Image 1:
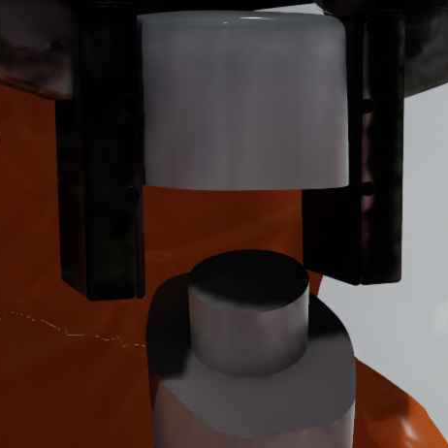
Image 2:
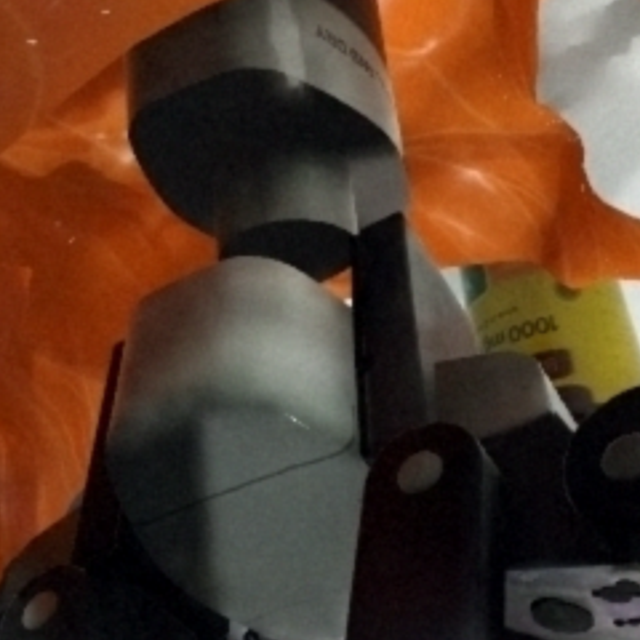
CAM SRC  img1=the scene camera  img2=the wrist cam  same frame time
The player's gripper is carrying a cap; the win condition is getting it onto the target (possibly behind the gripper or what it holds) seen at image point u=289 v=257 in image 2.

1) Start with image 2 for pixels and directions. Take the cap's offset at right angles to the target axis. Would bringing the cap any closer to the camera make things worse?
No

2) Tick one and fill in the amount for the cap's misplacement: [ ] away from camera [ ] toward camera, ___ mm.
Away from camera, 3.6 mm

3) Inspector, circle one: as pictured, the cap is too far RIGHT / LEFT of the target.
Left

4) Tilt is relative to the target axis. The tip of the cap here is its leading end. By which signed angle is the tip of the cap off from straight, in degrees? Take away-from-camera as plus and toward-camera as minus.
+24°

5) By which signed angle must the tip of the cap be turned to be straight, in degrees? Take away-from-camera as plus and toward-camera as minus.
-24°

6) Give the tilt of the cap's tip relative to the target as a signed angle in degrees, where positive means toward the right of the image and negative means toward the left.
+5°

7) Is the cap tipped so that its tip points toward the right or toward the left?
Its tip points toward the right.

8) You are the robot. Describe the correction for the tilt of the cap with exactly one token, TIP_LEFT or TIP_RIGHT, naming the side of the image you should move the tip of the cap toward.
TIP_LEFT
